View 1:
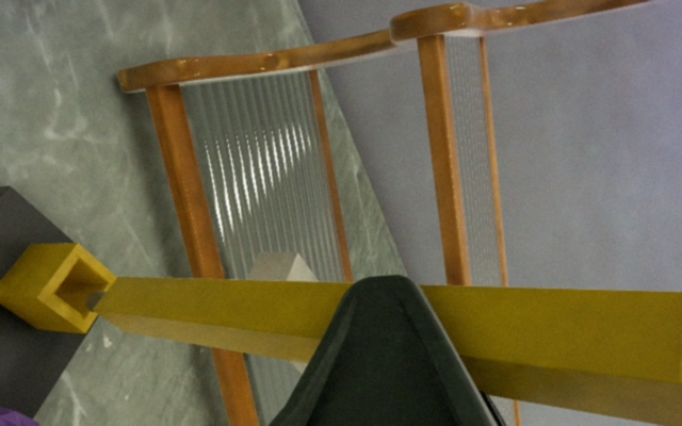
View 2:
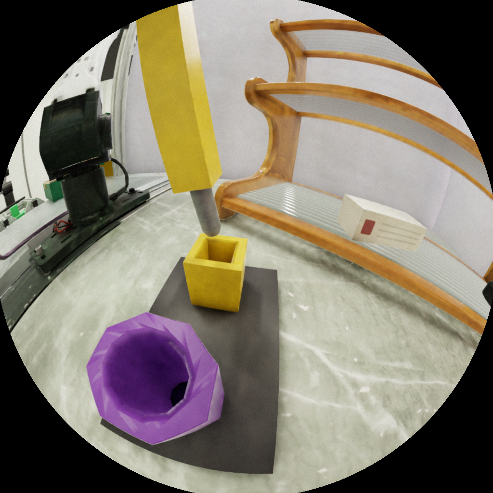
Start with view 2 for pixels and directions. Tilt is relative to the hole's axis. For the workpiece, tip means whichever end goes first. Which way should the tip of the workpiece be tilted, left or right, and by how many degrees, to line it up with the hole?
Left, 13.1 degrees
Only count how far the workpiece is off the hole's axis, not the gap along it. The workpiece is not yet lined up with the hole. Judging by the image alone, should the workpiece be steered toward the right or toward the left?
Toward the right
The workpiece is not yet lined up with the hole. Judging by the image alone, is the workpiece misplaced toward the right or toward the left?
Toward the left
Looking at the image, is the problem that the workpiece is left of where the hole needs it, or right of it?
It's left of it.
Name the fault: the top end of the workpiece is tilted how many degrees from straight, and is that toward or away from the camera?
4.9 degrees toward the camera
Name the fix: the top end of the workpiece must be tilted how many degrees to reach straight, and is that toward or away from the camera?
4.9 degrees away from the camera
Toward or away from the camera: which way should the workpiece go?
Away from the camera
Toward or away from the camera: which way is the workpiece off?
Toward the camera
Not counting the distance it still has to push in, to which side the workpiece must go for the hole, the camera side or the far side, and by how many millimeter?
To the far side, 5.5 mm.
